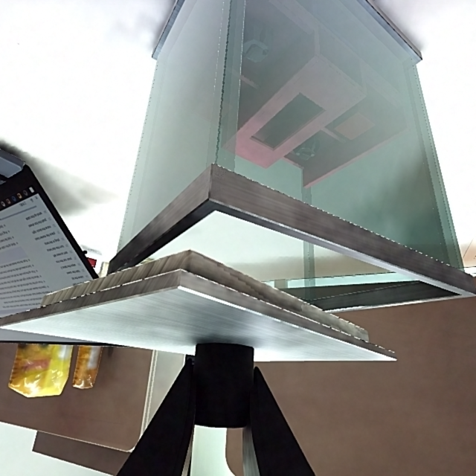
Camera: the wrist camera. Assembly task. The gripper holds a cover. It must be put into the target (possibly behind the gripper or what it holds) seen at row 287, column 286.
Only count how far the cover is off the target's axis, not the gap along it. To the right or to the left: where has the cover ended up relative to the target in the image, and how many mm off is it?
To the left, 22.4 mm
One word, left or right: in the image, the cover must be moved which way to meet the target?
right
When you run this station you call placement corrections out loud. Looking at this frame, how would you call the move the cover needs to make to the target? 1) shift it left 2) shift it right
2
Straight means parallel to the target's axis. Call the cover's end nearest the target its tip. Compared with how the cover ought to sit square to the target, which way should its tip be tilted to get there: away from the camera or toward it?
Toward it
